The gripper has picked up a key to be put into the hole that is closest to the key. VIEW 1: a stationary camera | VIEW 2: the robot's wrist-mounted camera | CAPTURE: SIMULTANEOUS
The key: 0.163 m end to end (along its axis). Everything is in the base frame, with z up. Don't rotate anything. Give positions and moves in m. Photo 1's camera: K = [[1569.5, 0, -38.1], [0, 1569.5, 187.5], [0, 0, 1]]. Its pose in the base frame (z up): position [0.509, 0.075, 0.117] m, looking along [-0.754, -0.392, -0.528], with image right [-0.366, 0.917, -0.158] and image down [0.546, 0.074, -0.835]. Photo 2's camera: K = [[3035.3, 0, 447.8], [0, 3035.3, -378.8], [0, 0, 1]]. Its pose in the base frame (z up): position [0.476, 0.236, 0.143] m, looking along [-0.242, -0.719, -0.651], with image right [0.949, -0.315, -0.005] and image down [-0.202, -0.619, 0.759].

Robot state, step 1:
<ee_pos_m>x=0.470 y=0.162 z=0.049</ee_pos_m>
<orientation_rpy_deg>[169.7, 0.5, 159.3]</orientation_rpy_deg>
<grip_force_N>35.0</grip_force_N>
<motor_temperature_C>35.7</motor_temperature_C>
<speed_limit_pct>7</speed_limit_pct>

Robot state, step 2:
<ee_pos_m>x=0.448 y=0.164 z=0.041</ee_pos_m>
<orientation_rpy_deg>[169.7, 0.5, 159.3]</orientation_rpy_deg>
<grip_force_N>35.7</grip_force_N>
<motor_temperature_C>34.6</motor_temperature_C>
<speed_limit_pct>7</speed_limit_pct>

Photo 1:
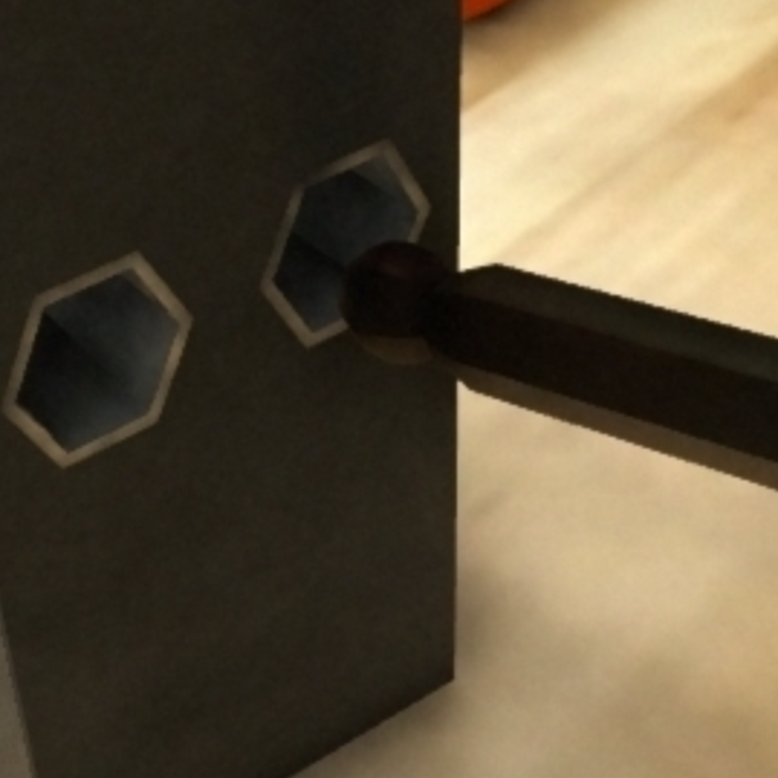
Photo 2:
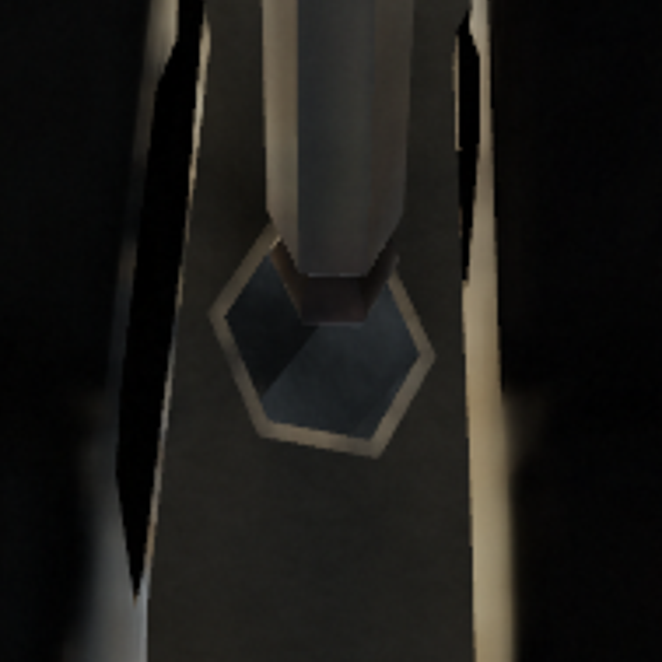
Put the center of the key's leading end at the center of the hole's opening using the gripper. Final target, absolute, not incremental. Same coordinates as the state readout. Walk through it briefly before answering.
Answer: Now at x=0.448 y=0.164 z=0.041
Move by x=-0.001 y=-0.001 z=0.004
x: 0.448 - 0.001 = 0.447
y: 0.164 - 0.001 = 0.163
z: 0.041 + 0.004 = 0.045
So: x=0.447 y=0.163 z=0.045
